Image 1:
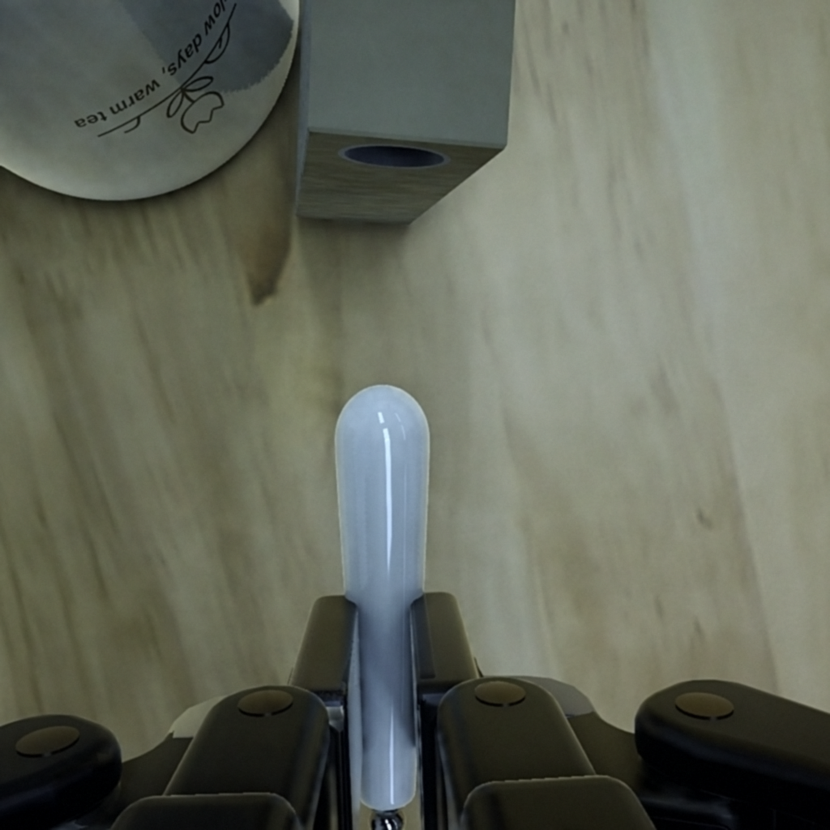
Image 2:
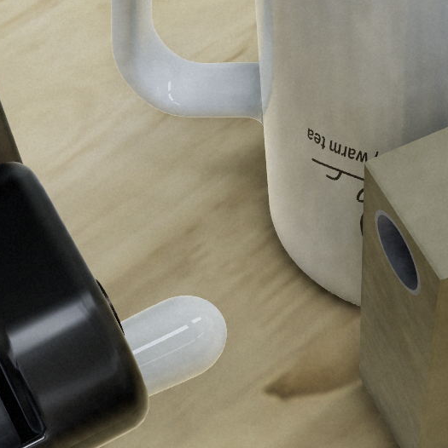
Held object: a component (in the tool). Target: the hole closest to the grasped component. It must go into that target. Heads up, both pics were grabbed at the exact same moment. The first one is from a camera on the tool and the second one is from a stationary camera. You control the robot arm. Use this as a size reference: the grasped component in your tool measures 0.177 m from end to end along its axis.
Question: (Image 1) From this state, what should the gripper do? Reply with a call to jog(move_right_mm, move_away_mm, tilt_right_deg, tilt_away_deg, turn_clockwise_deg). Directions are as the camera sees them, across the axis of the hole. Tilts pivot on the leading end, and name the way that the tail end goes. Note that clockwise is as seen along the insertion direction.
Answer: jog(0.3, 2.4, -3, 3, 0)
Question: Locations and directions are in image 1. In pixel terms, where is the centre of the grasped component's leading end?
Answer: (381, 385)
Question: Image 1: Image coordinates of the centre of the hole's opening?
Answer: (394, 157)
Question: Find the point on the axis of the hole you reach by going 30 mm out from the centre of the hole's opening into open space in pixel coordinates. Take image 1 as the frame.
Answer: (384, 368)
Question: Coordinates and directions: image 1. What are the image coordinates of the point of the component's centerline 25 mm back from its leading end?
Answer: (383, 557)
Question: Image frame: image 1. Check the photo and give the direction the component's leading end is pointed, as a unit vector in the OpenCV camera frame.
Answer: [-0.01, -1.00, -0.05]
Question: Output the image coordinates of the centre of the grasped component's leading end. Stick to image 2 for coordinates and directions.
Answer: (222, 318)
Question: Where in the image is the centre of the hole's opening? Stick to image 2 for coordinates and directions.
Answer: (397, 252)
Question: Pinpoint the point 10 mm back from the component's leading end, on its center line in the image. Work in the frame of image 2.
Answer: (168, 343)
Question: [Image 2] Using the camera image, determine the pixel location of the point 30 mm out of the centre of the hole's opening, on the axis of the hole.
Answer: (238, 321)
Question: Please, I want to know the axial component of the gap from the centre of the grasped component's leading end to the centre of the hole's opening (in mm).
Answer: 32.4
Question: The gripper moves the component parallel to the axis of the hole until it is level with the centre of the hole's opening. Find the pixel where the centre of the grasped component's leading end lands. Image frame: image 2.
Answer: (396, 242)
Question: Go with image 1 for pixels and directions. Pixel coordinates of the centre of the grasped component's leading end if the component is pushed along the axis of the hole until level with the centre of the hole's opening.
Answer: (392, 153)
